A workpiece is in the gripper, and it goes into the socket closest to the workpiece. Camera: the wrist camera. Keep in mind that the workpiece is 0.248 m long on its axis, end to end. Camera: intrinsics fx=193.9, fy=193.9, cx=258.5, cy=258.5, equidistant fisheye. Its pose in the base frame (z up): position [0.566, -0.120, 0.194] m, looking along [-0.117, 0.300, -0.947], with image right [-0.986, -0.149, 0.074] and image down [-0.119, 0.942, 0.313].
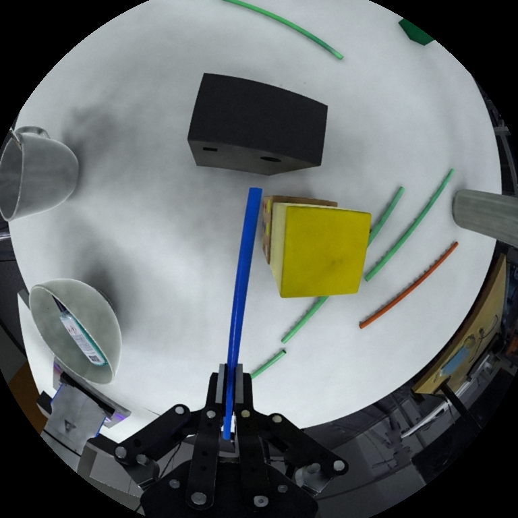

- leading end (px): (255, 188)
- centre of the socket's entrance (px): (270, 159)
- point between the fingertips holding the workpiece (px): (232, 370)
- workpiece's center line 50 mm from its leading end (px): (244, 270)
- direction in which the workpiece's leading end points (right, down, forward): [0.14, -0.98, -0.16]
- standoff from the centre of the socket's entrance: 18 mm
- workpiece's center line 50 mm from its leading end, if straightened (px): (244, 267)
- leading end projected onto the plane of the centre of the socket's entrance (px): (260, 158)
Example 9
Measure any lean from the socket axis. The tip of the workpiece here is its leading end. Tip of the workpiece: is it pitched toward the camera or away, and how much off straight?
Away, 8°
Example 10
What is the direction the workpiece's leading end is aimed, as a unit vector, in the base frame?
[0.00, -0.99, -0.14]
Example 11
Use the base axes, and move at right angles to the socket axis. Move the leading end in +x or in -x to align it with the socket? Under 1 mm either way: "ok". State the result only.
-x
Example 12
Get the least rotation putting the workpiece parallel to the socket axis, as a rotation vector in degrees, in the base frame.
[-8, 0, 0]
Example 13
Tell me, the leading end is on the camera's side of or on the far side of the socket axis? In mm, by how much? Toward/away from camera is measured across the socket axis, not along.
Unclear from this view: probably between 2 mm to the camera's side and 10 mm to the far side. A closer look or another angle would help.
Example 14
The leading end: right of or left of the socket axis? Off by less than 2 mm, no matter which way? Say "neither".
left
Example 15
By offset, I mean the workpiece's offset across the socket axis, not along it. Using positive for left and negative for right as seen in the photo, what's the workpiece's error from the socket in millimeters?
+6 mm
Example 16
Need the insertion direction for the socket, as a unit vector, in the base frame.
[0.00, -1.00, 0.00]
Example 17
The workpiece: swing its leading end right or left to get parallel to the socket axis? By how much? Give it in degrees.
0°
